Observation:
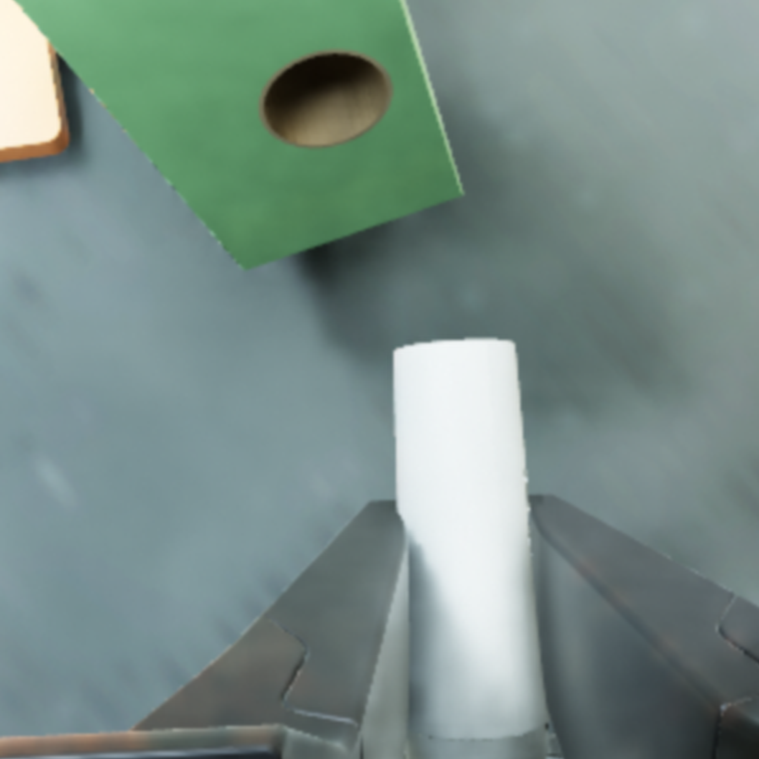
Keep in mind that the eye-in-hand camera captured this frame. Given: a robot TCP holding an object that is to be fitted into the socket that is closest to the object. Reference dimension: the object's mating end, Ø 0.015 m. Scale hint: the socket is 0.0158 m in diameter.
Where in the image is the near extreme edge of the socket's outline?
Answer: (312, 56)
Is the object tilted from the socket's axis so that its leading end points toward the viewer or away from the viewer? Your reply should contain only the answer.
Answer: Toward
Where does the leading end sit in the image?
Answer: (453, 347)
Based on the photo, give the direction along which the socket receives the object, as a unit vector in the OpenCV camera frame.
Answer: [-0.22, -0.91, 0.34]
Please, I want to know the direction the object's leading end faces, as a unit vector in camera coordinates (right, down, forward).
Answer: [-0.06, -1.00, 0.01]
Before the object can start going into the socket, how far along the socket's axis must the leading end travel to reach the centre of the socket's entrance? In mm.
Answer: 36.2 mm
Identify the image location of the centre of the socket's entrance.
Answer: (326, 102)
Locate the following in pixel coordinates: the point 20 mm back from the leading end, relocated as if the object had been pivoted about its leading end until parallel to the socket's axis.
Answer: (499, 513)
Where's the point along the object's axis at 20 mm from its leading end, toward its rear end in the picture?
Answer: (463, 523)
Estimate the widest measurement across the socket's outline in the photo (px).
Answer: 126
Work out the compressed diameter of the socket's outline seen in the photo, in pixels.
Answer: 88
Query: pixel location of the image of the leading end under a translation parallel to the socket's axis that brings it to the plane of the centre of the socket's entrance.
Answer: (384, 96)
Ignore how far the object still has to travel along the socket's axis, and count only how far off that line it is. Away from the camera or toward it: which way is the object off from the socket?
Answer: away
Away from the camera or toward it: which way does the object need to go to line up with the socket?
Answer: toward
